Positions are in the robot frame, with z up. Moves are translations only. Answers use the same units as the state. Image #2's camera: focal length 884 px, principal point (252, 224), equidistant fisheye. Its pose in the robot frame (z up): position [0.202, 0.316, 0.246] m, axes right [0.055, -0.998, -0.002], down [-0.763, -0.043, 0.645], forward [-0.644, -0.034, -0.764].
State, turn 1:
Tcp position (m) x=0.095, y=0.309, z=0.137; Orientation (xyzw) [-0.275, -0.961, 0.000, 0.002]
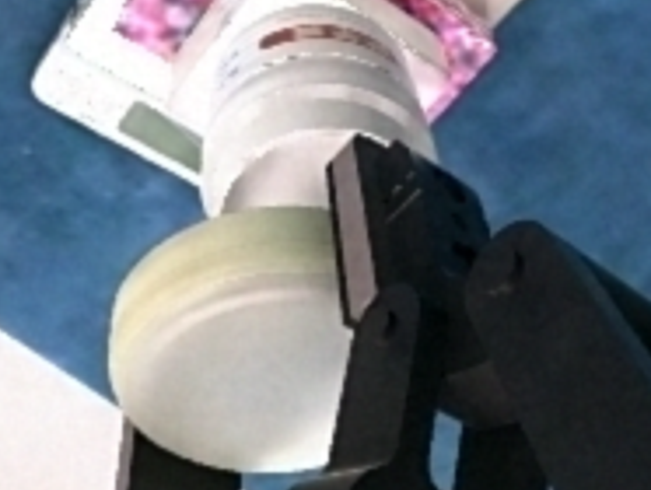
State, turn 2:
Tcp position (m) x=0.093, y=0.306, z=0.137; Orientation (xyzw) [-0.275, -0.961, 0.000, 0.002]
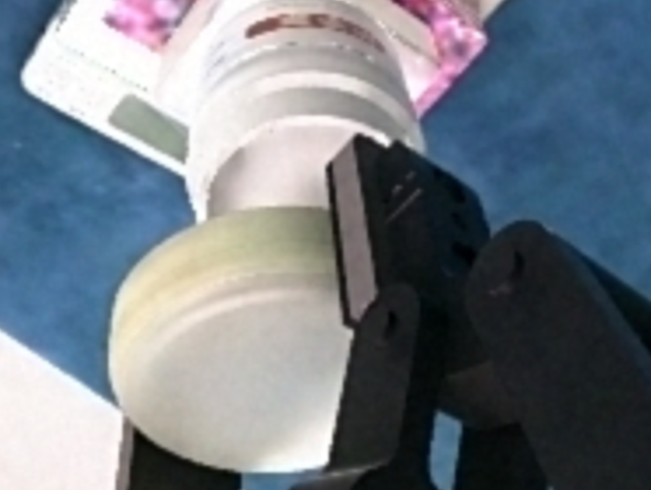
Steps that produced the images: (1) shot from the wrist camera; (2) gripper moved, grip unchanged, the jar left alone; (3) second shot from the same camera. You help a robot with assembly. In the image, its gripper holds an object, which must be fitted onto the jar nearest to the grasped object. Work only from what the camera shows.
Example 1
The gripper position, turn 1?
x=0.095, y=0.309, z=0.137
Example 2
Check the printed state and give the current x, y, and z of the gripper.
x=0.093, y=0.306, z=0.137
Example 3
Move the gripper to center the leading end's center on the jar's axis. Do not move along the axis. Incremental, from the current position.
x=0.001, y=-0.007, z=0.000
